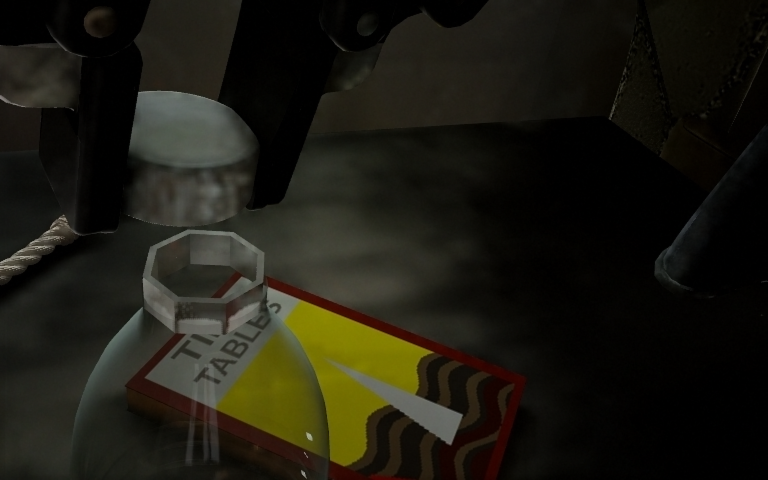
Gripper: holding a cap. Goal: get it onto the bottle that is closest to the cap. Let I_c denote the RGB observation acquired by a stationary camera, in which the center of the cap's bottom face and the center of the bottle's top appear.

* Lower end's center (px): (174,180)
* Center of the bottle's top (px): (206,263)
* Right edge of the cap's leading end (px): (252,188)
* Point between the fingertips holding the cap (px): (168,185)
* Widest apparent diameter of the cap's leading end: 163 px
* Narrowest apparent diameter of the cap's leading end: 86 px
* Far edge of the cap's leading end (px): (175,141)
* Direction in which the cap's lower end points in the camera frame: [-0.26, 0.78, 0.57]
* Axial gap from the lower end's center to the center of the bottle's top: 16.2 mm
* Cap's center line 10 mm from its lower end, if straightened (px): (173,134)
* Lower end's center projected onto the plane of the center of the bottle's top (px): (175,248)
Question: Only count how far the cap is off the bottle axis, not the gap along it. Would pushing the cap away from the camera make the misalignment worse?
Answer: Yes
